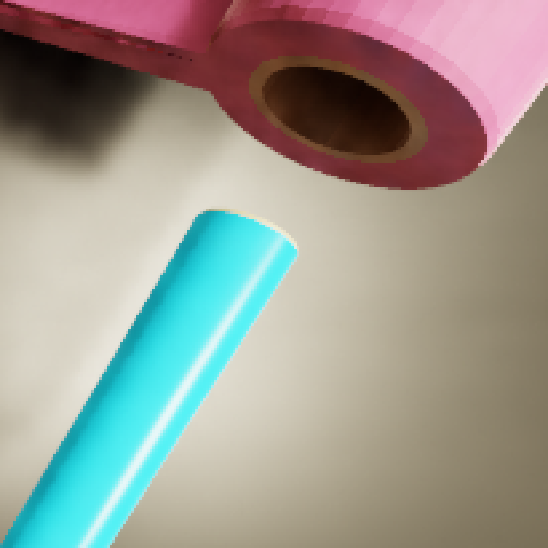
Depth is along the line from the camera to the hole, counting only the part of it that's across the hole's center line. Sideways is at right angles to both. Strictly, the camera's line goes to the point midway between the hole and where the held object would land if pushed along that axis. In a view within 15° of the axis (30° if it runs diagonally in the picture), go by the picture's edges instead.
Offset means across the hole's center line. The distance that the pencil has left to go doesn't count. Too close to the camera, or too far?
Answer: Too close.
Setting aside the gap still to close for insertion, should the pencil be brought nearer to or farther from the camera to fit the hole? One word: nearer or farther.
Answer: farther
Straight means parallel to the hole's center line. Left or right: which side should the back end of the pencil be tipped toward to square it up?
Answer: Left
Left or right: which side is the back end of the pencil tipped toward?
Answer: Right
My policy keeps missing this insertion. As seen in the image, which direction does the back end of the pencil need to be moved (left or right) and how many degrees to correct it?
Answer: Left, 3 degrees
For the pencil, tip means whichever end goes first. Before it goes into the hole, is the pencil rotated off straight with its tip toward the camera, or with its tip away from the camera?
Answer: It's rotated with its tip away from the camera.
